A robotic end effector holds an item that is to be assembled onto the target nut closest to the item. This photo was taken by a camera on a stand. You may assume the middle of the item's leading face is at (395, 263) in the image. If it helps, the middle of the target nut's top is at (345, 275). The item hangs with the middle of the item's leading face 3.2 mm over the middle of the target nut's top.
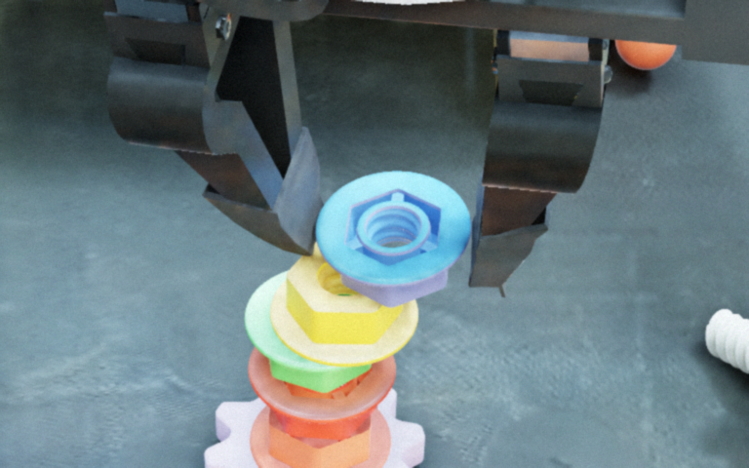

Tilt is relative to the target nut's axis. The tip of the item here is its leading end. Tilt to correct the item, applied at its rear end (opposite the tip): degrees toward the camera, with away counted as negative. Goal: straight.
-5.5°
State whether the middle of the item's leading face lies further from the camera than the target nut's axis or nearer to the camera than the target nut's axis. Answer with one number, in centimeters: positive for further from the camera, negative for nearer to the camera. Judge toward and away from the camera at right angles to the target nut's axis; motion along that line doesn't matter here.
0.1
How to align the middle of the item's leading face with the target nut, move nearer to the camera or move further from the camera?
Nearer
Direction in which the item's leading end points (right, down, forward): [0.06, 0.68, 0.73]
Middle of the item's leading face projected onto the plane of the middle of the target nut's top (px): (395, 273)
